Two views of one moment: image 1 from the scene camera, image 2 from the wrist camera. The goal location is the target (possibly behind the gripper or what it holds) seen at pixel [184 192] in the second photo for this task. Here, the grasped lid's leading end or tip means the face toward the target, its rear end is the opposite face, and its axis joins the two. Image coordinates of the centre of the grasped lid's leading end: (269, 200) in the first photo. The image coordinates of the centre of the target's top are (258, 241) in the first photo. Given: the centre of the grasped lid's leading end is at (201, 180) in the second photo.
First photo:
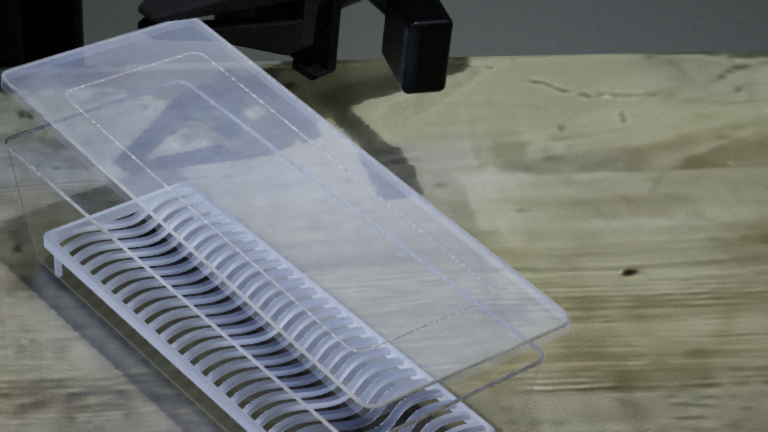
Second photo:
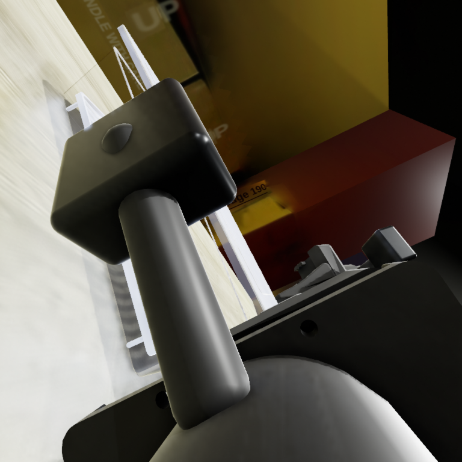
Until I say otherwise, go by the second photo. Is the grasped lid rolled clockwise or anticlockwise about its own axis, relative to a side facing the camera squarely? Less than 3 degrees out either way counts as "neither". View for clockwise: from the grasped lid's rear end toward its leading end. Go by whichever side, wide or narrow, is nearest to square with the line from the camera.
clockwise

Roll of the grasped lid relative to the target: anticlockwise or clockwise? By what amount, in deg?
0 degrees

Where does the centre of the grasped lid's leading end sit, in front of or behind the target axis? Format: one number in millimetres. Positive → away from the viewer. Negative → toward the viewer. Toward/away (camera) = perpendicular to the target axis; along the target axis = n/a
-6.2

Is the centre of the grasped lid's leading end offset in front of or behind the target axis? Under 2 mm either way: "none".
in front

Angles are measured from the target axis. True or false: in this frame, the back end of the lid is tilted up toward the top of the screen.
True

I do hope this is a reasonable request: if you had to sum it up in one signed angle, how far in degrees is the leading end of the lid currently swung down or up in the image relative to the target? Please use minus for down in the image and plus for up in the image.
-3°
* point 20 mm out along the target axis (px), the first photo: (259, 204)
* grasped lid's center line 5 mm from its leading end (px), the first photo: (270, 191)
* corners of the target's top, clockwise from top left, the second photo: (112, 42), (164, 118), (254, 335), (230, 357)
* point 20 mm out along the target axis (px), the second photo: (204, 182)
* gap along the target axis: 19.1 mm
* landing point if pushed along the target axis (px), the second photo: (182, 190)
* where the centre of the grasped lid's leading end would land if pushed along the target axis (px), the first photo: (268, 235)

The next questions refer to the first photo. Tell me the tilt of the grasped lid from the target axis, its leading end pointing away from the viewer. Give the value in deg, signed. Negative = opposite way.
1

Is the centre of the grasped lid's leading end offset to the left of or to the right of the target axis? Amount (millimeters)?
4.4 mm right

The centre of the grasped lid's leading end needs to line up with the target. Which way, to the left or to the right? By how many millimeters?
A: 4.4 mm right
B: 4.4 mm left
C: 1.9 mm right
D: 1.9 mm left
B
